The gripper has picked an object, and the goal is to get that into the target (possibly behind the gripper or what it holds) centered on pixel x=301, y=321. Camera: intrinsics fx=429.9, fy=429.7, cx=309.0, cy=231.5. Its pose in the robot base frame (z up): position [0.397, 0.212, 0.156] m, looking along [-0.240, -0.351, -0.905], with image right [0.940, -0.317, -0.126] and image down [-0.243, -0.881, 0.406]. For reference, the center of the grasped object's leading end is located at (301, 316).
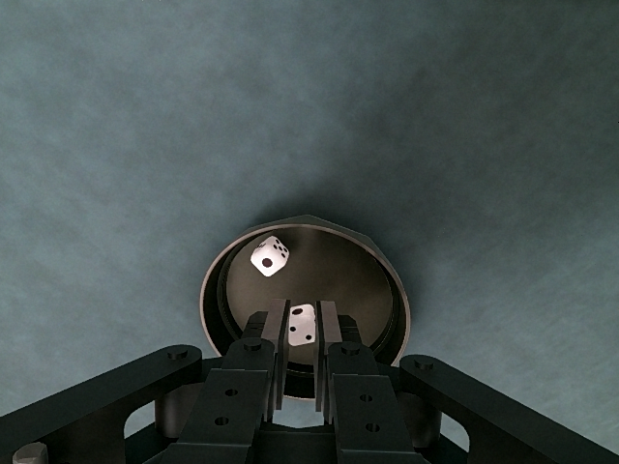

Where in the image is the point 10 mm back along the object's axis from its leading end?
(300, 331)
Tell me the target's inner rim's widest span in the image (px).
206 px
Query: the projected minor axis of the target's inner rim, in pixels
168 px
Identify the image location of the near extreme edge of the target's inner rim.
(324, 230)
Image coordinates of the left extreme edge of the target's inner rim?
(203, 296)
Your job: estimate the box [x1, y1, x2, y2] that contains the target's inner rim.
[202, 227, 405, 399]
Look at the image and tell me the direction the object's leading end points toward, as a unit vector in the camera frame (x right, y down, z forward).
[0.00, -0.35, 0.94]
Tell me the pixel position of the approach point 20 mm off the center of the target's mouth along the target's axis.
(293, 355)
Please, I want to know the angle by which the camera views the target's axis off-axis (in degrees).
37 degrees
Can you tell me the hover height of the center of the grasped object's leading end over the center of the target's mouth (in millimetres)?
5.0 mm
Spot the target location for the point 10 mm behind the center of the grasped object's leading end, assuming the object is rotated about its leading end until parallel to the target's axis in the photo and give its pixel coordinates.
(297, 333)
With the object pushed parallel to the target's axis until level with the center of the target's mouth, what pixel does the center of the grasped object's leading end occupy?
(303, 308)
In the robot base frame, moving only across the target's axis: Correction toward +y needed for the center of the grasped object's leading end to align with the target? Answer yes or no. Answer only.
no
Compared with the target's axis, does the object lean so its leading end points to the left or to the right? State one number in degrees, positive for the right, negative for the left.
-6
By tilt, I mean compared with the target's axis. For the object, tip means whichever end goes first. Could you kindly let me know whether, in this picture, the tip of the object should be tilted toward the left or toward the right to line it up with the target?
The tip should be tilted toward the right.
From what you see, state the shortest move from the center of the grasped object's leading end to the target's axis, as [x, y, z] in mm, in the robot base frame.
[-2.4, -5.4, 0.0]
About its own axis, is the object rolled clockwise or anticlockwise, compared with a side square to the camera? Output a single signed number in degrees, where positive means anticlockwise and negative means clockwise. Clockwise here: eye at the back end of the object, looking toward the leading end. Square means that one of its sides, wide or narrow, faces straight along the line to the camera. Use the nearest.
15
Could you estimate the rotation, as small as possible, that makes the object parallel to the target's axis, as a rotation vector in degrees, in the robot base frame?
[1, -8, 0]
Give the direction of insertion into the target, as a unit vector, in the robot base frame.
[0.00, 0.00, -1.00]
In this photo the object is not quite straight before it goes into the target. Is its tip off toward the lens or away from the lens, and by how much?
Away from the lens, 5°
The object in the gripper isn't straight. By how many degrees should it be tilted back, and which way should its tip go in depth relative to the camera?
5°, tip toward the camera
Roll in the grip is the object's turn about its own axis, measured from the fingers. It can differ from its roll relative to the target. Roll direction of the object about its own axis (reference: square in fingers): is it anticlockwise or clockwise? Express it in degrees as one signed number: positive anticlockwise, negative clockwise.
16
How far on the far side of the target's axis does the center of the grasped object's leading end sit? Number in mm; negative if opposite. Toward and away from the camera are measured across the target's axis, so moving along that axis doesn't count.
-5.8
